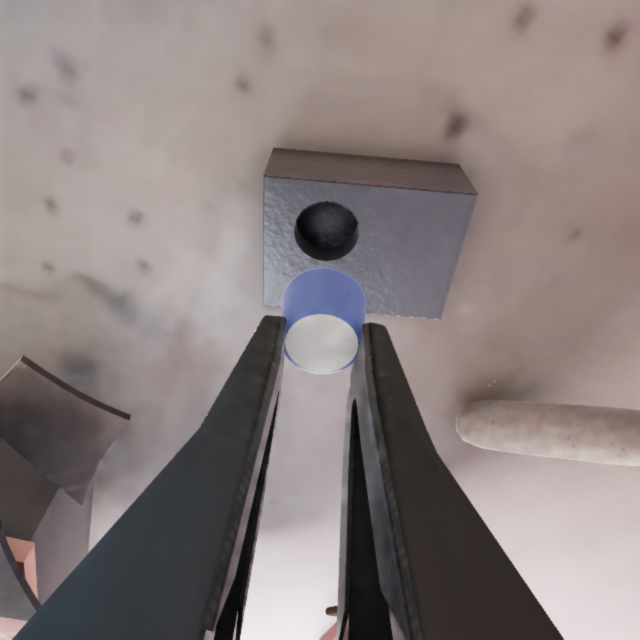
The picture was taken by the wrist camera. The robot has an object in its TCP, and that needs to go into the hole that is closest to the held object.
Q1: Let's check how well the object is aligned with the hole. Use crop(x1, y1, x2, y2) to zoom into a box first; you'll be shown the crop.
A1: crop(140, 100, 470, 430)
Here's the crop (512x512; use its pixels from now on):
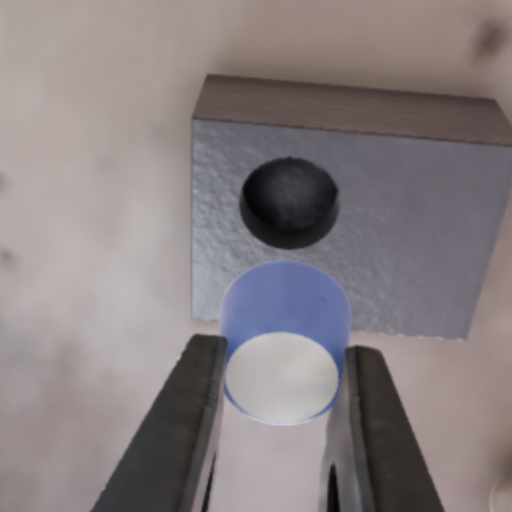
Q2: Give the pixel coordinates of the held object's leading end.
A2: [285, 317]
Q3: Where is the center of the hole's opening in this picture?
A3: [289, 205]
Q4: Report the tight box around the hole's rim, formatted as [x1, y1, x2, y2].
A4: [239, 157, 339, 249]
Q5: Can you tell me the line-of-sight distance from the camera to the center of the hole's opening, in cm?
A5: 15.0 cm
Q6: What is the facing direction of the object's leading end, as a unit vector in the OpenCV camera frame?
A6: [0.04, -0.56, 0.83]
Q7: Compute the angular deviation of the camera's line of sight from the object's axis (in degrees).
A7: 32 degrees
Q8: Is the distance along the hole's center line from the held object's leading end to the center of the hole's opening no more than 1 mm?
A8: no
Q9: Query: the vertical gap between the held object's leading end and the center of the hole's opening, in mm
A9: 47.6 mm
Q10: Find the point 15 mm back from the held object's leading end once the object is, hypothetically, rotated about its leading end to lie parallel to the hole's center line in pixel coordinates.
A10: [283, 381]
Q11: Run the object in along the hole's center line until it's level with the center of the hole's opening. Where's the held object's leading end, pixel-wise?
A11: [290, 182]
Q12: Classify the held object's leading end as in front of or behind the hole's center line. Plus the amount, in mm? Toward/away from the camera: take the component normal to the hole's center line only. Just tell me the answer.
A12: in front, 5.1 mm
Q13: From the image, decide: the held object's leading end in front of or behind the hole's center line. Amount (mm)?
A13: in front, 5.1 mm
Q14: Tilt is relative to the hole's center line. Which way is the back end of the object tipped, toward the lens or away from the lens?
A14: Toward the lens
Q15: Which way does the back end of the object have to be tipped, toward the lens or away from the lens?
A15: Away from the lens
